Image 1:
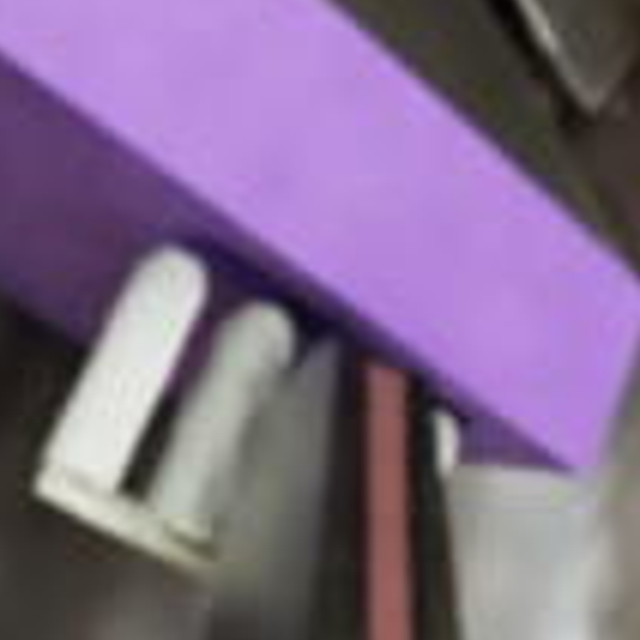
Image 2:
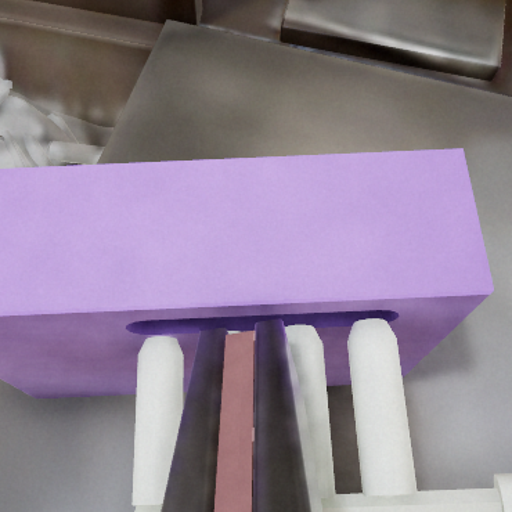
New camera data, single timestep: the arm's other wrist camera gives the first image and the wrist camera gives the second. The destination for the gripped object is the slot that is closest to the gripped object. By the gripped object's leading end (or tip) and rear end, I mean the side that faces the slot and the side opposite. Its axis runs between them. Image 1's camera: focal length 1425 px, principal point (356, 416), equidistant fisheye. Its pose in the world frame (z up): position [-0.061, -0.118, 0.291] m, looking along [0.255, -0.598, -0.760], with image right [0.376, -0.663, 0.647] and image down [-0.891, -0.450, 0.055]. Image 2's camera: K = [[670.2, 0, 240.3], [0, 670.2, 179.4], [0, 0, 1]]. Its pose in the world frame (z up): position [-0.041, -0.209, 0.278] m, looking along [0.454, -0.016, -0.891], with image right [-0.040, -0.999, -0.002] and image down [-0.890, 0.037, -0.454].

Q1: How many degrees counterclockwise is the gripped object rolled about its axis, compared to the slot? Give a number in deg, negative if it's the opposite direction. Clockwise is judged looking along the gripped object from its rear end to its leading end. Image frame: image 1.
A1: 10.9

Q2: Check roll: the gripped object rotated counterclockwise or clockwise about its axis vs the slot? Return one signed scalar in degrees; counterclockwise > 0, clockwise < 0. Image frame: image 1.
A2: 10.9

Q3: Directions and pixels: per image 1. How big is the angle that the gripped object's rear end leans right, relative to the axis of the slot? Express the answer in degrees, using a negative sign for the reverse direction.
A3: -0.6

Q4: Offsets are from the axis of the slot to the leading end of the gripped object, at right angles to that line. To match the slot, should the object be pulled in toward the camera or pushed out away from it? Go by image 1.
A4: Pulled in

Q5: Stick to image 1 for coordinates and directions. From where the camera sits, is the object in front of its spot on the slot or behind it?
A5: behind
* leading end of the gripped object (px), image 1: (311, 341)
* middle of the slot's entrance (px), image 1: (331, 336)
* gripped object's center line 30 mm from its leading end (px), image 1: (210, 565)
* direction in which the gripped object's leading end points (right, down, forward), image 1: [0.38, -0.89, 0.26]
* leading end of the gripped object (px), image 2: (262, 331)
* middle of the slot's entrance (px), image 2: (262, 322)
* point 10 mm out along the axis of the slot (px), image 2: (265, 380)
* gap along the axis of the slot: 0.7 mm
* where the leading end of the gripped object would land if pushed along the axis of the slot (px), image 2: (262, 328)
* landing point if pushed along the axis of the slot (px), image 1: (313, 336)

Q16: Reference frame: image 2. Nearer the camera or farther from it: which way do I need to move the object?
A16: Nearer the camera.

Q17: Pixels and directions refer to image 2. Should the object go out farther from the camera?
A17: No
